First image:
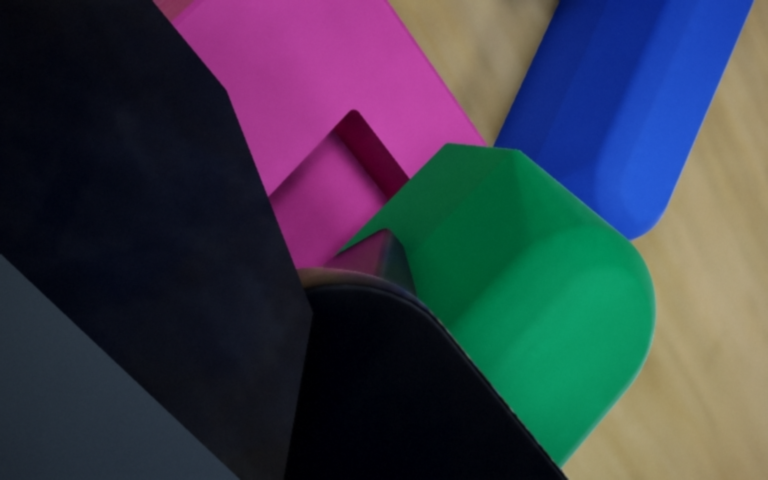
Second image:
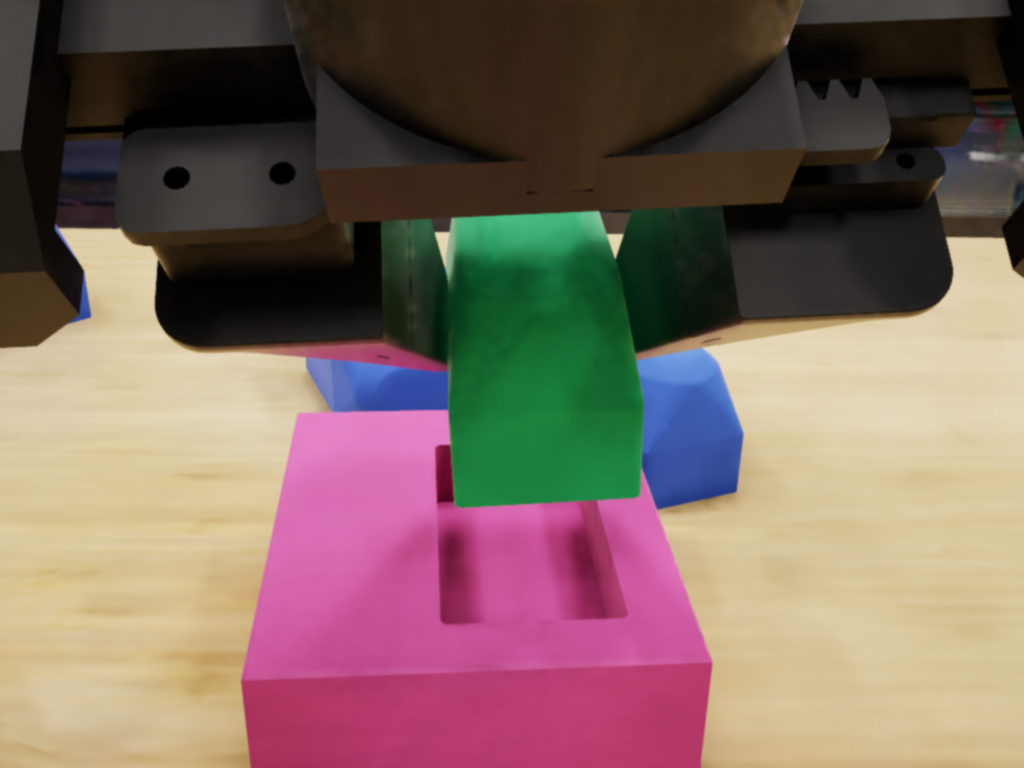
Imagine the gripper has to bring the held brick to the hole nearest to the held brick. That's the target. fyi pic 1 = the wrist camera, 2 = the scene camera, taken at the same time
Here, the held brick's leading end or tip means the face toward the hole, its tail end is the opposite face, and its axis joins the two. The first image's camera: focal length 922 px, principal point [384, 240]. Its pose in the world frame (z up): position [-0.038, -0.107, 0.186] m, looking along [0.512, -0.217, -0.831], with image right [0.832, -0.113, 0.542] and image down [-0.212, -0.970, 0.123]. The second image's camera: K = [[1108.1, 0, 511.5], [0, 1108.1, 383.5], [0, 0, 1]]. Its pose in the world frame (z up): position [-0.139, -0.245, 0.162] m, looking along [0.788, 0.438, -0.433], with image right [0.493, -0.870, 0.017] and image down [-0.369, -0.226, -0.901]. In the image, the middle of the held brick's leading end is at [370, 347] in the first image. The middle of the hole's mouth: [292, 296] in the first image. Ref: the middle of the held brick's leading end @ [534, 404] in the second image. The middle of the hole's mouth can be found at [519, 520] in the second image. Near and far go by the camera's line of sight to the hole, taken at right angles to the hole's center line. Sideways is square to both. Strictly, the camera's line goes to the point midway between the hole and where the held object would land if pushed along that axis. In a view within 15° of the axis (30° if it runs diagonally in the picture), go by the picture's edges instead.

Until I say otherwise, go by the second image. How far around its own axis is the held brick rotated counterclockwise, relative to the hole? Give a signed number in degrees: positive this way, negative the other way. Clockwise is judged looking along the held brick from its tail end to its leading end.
-1
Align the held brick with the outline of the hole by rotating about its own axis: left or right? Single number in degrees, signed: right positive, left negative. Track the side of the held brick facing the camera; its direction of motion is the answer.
1
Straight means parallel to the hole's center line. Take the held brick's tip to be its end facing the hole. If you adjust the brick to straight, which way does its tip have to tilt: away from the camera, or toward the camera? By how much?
Toward the camera, 5 degrees
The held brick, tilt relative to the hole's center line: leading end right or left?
right
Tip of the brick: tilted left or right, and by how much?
Right by 2°
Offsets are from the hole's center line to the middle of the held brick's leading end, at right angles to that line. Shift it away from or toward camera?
Away
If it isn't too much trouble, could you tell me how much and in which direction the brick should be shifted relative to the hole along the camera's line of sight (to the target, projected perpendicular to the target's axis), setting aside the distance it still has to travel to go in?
2.5 mm away from the camera
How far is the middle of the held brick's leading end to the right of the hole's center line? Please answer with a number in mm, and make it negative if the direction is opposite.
2.2
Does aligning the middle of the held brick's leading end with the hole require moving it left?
yes
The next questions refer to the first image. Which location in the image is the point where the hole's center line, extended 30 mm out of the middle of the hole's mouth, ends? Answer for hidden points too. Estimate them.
[380, 329]
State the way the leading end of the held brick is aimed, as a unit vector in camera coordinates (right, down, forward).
[-0.46, -0.15, 0.88]
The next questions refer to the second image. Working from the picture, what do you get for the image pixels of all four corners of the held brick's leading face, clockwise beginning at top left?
[450, 332], [595, 324], [641, 498], [454, 509]
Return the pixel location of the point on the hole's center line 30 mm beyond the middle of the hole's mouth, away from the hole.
[522, 390]
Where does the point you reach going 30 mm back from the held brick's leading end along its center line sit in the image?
[531, 262]
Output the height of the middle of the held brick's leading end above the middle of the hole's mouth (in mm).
28.1 mm
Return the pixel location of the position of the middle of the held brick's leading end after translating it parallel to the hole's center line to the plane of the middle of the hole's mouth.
[530, 527]
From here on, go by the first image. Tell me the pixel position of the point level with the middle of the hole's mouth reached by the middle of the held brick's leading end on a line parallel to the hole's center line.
[289, 314]
